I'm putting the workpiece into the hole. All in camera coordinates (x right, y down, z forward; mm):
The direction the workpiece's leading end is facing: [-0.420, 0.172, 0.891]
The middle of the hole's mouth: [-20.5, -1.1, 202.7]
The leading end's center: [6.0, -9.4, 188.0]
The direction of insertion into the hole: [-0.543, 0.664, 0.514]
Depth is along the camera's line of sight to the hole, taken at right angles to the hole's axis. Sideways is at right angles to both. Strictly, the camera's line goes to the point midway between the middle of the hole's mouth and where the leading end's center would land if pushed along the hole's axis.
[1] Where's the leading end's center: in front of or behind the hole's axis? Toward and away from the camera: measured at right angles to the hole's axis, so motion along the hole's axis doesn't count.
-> In front

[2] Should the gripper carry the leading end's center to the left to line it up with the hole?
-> Yes

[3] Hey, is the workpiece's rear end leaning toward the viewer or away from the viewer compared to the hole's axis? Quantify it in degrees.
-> Toward, 35 deg
